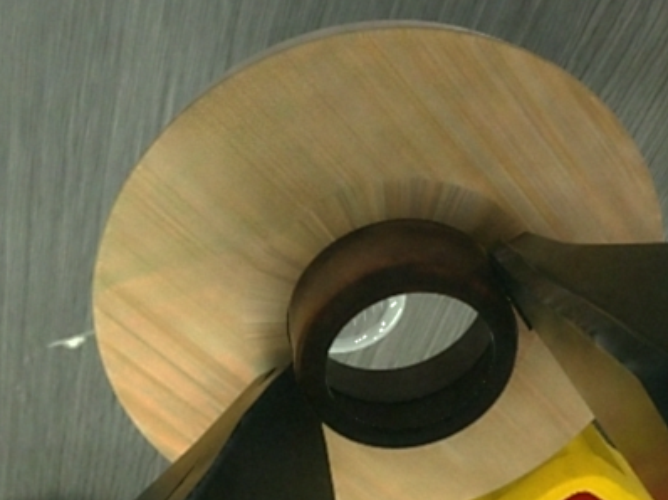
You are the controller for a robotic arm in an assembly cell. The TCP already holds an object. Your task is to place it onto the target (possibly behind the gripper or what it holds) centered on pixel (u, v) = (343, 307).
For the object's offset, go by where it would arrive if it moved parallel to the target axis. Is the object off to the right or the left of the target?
It's off to the right.

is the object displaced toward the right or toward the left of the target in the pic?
toward the right

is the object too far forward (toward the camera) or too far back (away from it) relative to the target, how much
too far forward, 13.3 mm

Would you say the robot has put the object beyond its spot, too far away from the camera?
No

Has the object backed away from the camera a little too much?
No

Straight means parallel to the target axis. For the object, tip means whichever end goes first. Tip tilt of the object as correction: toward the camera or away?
As correction, the tip should be tilted 8° toward the camera.

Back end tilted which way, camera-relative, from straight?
Toward the camera.
